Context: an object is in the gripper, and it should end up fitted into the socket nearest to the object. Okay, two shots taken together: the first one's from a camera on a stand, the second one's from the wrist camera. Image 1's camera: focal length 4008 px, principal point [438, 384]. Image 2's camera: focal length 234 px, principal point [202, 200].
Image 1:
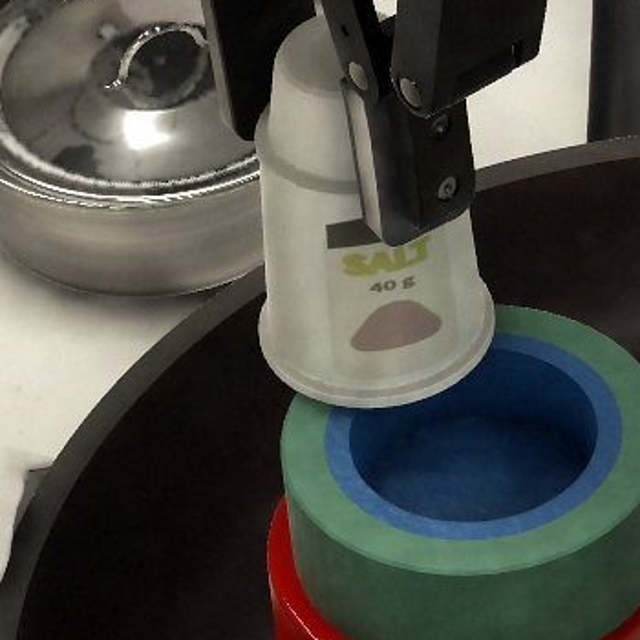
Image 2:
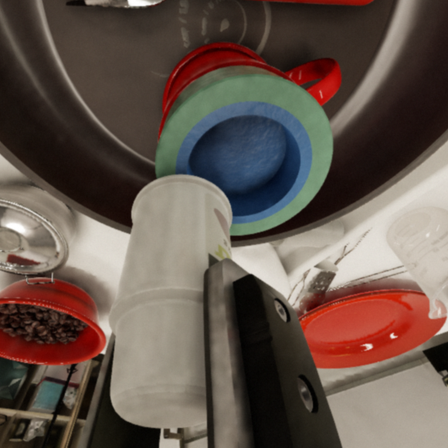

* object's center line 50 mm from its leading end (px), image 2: [175, 322]
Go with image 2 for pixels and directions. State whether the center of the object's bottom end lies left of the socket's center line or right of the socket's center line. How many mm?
left, 29.1 mm
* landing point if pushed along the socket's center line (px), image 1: [377, 332]
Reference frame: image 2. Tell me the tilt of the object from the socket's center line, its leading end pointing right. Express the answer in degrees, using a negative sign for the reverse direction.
0
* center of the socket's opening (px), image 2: [243, 172]
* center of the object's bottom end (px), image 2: [182, 217]
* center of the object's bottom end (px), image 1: [377, 328]
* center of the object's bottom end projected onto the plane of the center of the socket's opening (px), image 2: [182, 215]
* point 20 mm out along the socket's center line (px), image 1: [467, 357]
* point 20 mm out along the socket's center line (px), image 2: [252, 199]
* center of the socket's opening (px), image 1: [473, 433]
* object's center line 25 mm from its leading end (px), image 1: [367, 232]
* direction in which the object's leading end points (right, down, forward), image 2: [-0.03, -0.58, 0.81]
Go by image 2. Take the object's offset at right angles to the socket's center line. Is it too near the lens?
No
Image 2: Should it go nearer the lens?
Yes
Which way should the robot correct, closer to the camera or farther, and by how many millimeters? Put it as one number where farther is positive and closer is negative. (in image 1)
-30.8 mm
